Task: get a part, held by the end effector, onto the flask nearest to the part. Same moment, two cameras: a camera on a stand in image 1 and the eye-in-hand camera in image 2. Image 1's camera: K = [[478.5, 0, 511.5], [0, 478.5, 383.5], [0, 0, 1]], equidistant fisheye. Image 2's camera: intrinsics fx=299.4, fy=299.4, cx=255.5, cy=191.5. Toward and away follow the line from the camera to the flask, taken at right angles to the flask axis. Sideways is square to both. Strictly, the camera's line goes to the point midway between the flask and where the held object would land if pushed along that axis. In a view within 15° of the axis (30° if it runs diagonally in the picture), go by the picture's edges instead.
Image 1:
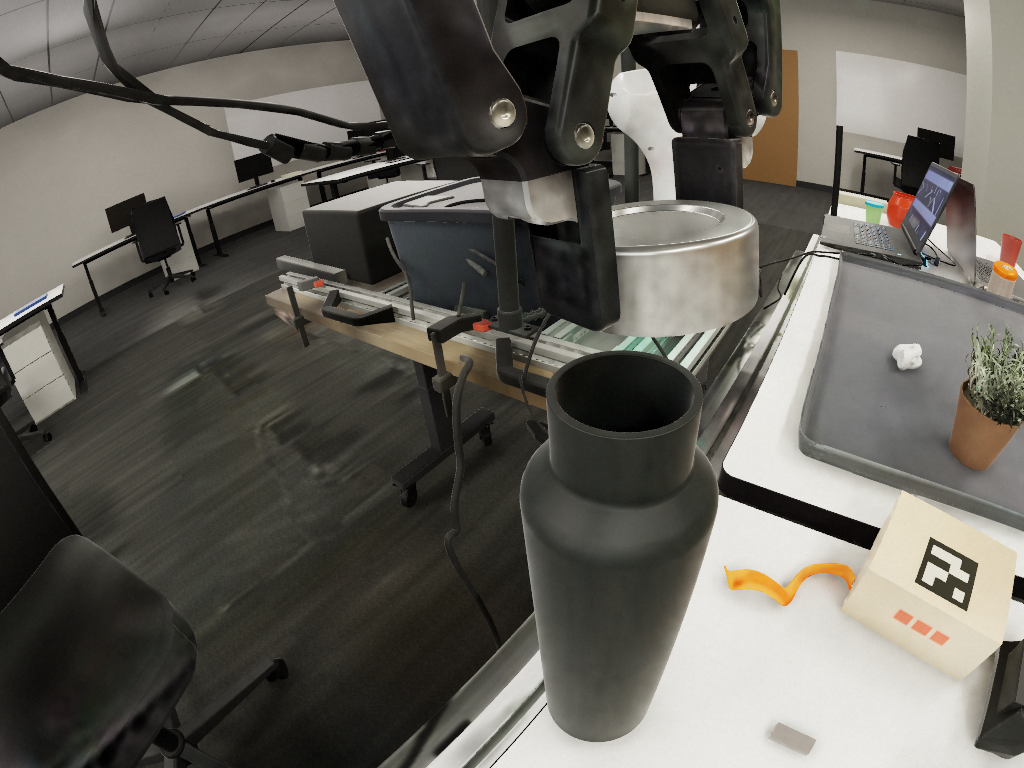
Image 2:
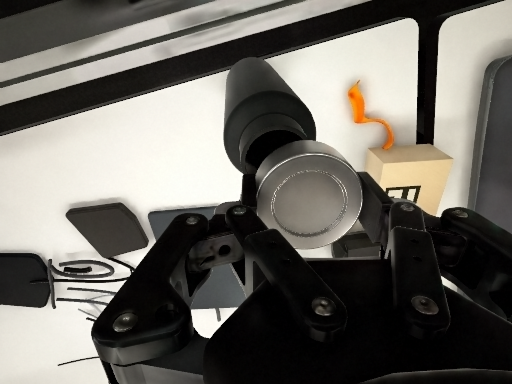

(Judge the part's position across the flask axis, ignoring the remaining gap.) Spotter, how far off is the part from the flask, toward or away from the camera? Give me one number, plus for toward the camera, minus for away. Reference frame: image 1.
-5.8 mm

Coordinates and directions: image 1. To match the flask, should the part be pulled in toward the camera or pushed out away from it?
Pulled in

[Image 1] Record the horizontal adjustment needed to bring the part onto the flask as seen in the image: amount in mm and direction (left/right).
9.3 mm left

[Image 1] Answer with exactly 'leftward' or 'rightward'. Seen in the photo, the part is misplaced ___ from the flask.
rightward

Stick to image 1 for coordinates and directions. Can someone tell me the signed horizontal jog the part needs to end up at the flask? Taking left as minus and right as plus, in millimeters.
-9.3 mm

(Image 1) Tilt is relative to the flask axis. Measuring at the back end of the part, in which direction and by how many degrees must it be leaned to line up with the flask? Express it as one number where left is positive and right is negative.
-5°
